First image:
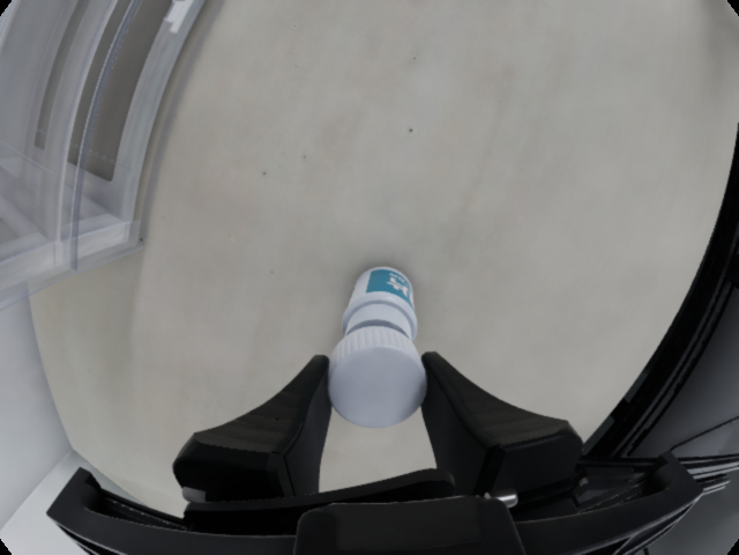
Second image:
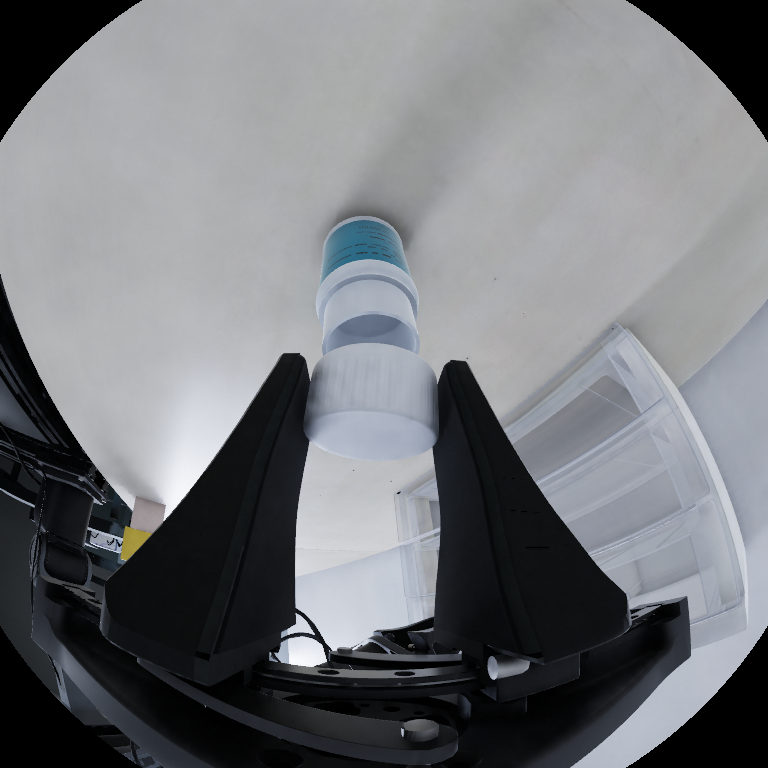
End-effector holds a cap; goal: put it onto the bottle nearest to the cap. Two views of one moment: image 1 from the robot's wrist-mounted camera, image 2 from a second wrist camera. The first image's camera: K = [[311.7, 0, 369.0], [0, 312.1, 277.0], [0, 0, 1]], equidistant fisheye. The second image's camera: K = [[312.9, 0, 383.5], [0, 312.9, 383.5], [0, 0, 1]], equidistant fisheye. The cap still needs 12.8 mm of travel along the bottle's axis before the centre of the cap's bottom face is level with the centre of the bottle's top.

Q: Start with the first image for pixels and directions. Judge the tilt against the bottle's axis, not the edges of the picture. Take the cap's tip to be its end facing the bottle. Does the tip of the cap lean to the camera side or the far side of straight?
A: It leans to the far side, by 7°.

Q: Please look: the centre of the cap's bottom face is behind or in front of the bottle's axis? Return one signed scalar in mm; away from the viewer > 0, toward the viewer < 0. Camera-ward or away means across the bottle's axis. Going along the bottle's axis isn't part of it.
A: -0.4

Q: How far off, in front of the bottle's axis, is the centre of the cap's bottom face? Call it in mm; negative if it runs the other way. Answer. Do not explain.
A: 0.4

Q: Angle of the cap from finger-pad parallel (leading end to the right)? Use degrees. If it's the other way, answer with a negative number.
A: -2

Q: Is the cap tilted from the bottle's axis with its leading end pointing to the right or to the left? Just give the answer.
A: left
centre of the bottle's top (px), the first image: (376, 351)
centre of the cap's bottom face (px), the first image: (374, 367)
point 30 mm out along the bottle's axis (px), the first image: (371, 395)
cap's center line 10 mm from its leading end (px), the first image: (376, 379)
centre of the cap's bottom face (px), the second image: (374, 382)
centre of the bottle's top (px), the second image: (371, 349)
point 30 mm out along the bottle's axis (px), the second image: (379, 433)
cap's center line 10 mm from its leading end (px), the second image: (372, 413)
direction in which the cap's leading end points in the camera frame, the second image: [0.04, -0.84, 0.54]
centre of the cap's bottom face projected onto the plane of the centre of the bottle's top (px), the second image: (371, 350)
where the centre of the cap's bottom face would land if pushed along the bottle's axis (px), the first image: (376, 350)
